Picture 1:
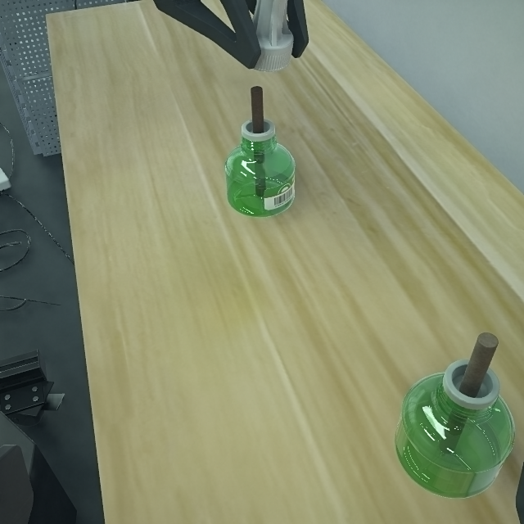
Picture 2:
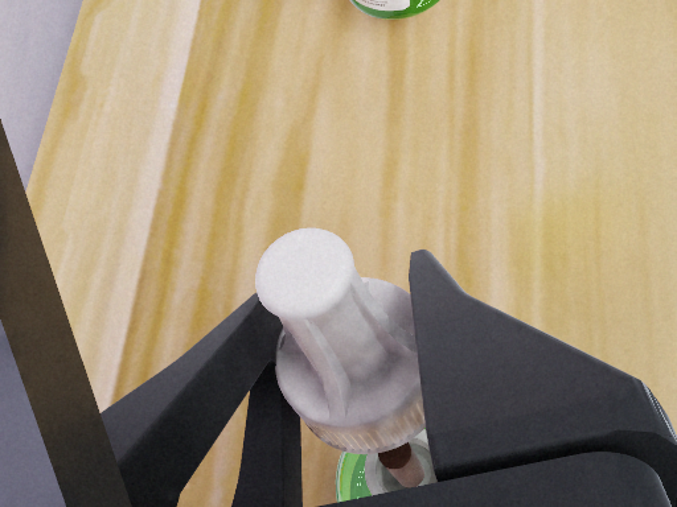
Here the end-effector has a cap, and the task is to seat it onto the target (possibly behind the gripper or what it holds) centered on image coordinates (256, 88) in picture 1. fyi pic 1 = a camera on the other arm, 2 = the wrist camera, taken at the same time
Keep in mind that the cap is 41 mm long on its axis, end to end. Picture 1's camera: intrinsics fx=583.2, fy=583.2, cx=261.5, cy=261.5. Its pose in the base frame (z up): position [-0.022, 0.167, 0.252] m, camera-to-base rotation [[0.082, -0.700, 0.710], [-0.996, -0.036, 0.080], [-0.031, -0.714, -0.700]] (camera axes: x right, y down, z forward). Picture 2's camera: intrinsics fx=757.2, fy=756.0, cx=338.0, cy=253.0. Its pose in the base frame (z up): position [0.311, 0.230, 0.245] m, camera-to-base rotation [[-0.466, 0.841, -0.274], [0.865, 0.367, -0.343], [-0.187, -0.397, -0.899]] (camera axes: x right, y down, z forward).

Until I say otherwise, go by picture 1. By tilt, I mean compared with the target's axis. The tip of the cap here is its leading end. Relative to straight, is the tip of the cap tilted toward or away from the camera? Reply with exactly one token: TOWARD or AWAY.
AWAY
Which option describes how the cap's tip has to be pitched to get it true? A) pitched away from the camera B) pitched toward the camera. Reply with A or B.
B
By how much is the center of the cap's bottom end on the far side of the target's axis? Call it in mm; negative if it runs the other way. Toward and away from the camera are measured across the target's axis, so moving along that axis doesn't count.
-8.7
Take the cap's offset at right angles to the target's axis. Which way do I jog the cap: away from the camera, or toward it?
away
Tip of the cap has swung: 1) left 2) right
1
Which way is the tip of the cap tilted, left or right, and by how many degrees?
Left, 8.7 degrees
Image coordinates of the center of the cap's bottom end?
[264, 57]
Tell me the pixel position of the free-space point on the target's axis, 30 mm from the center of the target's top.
[254, 39]
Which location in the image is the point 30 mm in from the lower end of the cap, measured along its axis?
[271, 4]
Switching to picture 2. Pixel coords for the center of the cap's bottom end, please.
[370, 378]
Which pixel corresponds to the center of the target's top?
[394, 451]
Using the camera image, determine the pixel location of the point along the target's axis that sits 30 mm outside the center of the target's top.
[373, 423]
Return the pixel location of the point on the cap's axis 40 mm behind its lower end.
[302, 270]
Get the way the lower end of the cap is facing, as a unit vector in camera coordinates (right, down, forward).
[0.28, 0.53, 0.80]
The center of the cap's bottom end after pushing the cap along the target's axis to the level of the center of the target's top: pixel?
[386, 404]
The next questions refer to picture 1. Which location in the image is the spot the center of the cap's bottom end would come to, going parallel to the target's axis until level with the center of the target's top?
[265, 95]
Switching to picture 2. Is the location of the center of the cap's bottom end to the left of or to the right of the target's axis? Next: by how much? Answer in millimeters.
left, 1.4 mm
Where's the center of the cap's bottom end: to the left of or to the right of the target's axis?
left
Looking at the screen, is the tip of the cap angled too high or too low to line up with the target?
Too low
